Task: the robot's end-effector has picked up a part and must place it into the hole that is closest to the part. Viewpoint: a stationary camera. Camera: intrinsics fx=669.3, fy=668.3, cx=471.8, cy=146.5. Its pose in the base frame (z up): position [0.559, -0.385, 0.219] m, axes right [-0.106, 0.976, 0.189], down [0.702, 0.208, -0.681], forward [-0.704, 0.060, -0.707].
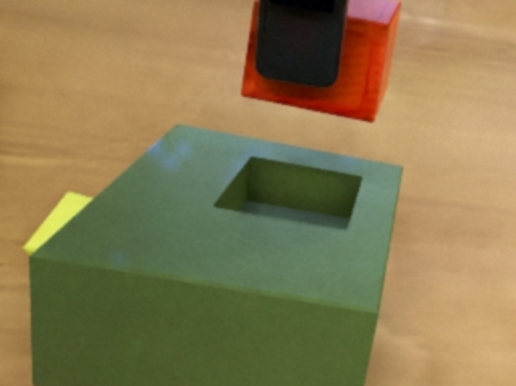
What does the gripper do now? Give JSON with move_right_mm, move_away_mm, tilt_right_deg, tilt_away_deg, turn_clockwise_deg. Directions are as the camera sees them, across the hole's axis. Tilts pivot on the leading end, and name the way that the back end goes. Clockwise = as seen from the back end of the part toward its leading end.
{"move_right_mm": -3.6, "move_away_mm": -0.9, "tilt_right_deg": 0, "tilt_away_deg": 0, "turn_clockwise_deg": -1}

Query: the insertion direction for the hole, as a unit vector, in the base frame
[0.41, 0.00, -0.91]

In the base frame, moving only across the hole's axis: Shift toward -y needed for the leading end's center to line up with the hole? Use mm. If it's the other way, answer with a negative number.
+3.4

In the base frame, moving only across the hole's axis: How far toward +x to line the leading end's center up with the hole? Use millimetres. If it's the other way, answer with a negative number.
+1.5

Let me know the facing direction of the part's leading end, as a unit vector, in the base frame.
[0.42, 0.00, -0.91]

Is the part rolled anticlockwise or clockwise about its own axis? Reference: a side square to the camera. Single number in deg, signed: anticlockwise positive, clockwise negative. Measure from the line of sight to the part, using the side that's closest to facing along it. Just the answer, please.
-9
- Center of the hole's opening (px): (294, 190)
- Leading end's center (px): (320, 91)
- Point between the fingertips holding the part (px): (309, 64)
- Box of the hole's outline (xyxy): [212, 155, 362, 230]
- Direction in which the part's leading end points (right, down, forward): [-0.22, 0.91, 0.35]
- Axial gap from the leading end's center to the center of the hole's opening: 34.2 mm
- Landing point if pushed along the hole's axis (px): (306, 190)
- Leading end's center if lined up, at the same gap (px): (308, 91)
